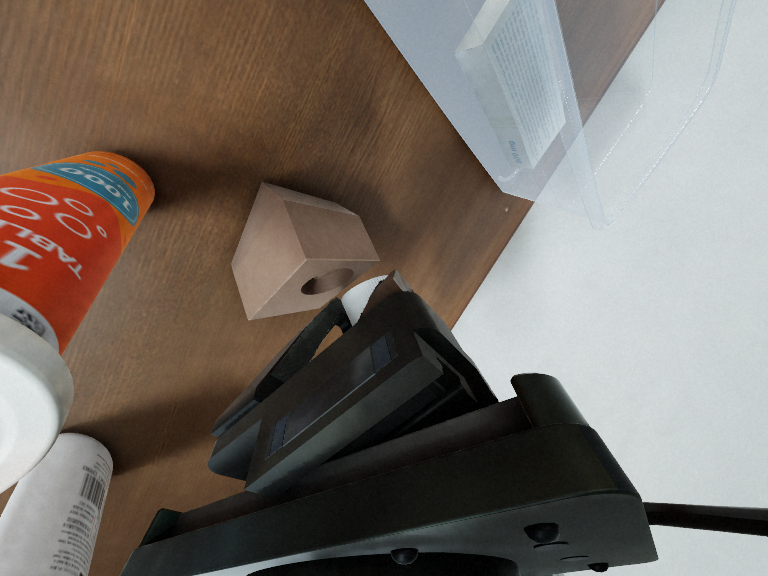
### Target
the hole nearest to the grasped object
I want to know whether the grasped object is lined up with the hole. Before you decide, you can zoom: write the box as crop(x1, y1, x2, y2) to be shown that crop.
crop(280, 180, 450, 350)
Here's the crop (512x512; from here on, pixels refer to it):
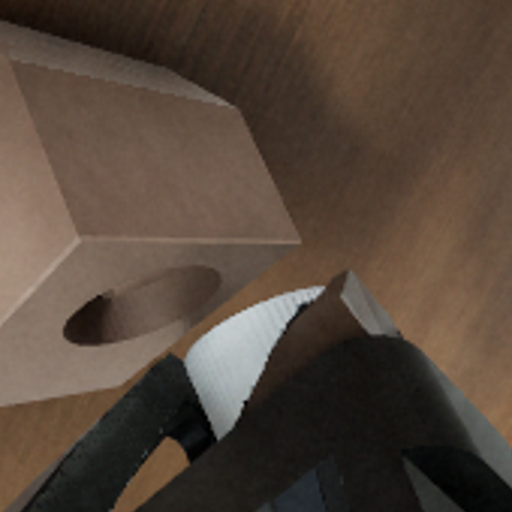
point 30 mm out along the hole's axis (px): [205, 455]
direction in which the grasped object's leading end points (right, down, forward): [-0.42, -0.87, 0.27]
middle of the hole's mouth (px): [144, 307]
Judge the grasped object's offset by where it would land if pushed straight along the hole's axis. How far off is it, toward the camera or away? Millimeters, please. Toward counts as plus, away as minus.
+7.1 mm
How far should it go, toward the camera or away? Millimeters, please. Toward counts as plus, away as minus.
-7.1 mm
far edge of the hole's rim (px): [159, 329]
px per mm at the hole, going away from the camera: 1.8
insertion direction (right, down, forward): [-0.41, -0.88, 0.23]
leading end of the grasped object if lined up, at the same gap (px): [174, 380]
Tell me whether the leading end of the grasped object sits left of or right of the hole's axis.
right
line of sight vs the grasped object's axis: 73°
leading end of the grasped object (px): [264, 331]
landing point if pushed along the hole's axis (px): [231, 257]
